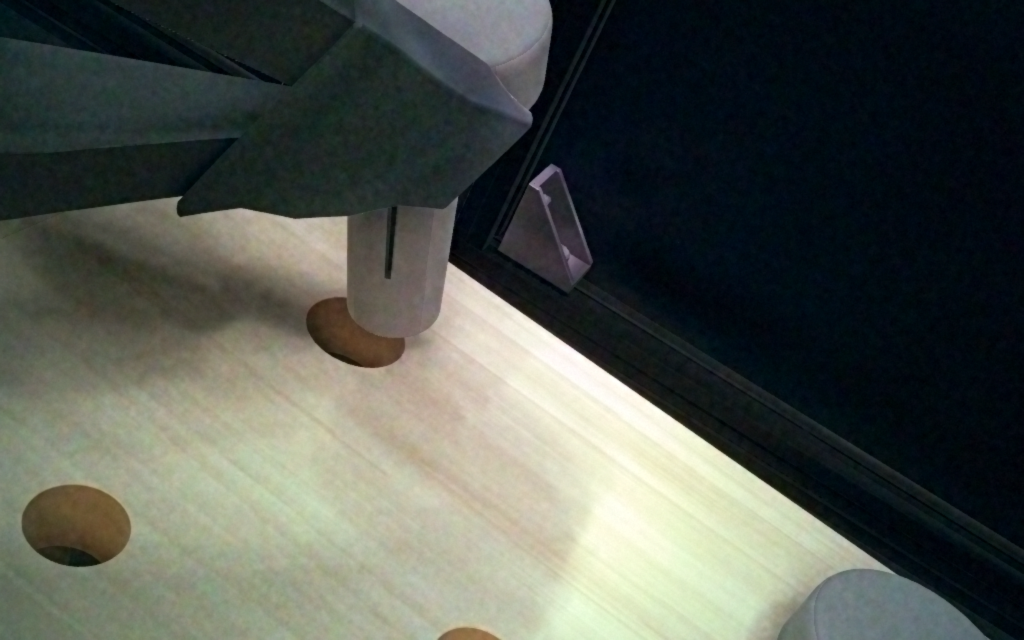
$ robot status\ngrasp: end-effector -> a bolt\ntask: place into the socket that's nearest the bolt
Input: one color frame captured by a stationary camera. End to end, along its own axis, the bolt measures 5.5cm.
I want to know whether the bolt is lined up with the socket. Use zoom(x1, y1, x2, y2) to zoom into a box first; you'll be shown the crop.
zoom(270, 170, 510, 410)
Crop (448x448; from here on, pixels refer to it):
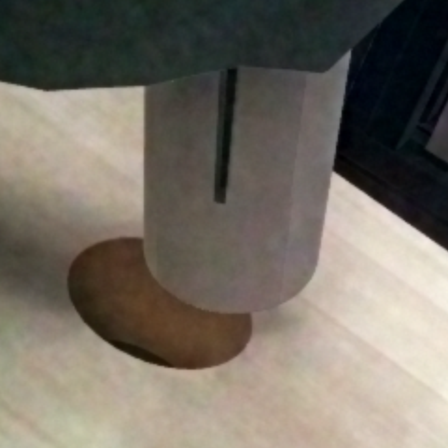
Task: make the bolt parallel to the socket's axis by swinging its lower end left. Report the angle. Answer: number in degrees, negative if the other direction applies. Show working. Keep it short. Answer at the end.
Lower end at (231, 252)
10 mm back along its center line: (238, 164)
If it were straight, that would be at (270, 159)
The difference has a component of 28.1 px left
At about 12.62 px/mm, that's 28.1 / 12.62 = 2.2 mm
Its top leans asin(2.2 / 10) = 13° that way, so its lower end points right
Answer: 13
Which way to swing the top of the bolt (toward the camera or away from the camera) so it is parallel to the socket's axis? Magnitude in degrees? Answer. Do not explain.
10 deg away
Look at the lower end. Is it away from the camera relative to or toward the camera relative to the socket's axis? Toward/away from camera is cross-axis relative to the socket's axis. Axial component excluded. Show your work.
Lower end at (231, 252), socket at (161, 301)
Gap along the axis ≈ 6.6 mm
Pushed straight in, it lands at (206, 310)
Its miss has a component of 8.8 px away from the camera
Scale that way ≈ 7.4 px/mm
Offset = 8.8 / 7.4 = 1.2 mm
Answer: away
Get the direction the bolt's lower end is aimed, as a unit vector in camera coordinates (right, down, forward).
[-0.12, 0.69, 0.71]
